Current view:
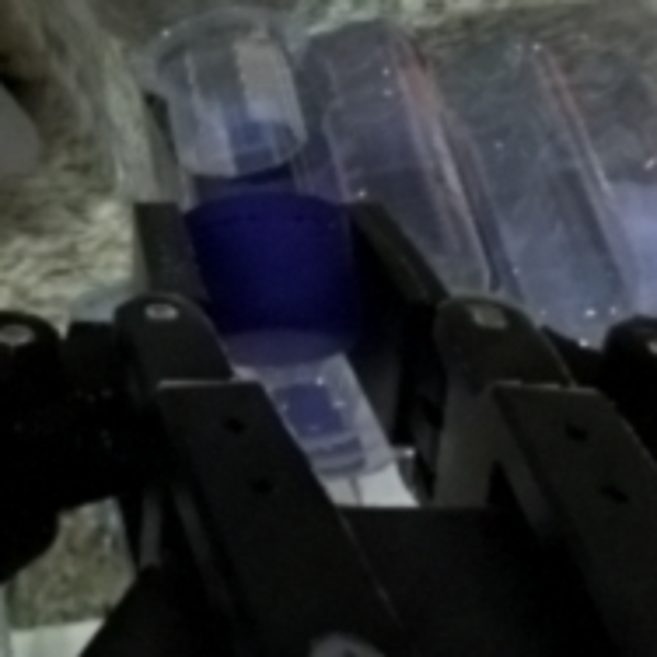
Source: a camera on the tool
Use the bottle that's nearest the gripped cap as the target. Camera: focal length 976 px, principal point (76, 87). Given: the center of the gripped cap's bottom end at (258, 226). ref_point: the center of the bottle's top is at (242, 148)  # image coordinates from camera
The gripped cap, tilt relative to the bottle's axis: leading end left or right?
Right

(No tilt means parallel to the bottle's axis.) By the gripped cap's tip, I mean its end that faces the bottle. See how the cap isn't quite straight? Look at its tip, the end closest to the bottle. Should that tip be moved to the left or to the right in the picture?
Left

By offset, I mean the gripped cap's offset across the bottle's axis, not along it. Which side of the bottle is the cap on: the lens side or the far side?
the lens side

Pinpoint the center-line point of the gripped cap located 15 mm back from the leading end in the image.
(267, 314)

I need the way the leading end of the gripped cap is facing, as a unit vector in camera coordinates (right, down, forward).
[0.00, -0.86, 0.50]

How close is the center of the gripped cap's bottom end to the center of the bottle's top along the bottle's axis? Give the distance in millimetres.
17.0 mm

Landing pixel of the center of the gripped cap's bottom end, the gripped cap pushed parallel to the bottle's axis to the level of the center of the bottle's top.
(239, 137)

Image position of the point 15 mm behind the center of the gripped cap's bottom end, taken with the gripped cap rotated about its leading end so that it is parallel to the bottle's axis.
(277, 314)

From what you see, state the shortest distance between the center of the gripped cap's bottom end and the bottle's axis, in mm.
4.8
